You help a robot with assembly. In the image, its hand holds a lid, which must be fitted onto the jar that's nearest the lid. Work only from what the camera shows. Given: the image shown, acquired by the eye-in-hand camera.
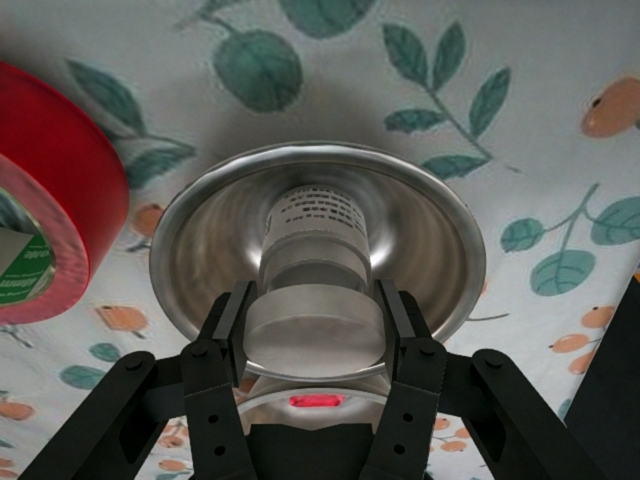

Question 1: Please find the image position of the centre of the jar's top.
[315, 298]

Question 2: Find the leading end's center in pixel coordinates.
[314, 320]

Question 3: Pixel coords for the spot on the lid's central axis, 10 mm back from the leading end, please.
[314, 345]

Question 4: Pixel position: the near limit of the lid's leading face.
[315, 283]

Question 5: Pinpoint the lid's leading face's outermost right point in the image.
[382, 321]

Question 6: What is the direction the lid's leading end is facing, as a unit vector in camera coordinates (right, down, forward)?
[0.00, -0.78, 0.63]

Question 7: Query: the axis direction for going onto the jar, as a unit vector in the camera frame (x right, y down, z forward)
[0.00, -0.64, 0.77]

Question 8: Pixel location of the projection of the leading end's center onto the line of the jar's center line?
[315, 323]

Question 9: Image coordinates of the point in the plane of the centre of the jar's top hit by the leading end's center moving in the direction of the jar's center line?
[315, 295]

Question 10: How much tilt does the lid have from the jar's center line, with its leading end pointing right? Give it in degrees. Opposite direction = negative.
0

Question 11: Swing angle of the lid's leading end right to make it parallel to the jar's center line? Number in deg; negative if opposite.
0

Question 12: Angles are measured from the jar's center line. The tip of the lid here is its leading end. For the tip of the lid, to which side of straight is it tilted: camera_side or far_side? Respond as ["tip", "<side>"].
["tip", "camera_side"]

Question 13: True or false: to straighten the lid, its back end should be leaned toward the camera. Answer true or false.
true

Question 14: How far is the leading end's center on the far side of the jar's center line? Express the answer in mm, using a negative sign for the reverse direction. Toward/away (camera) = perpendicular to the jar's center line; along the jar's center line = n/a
-1.8

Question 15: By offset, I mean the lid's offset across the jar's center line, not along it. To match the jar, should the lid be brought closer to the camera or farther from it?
Farther

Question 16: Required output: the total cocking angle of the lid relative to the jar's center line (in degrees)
11
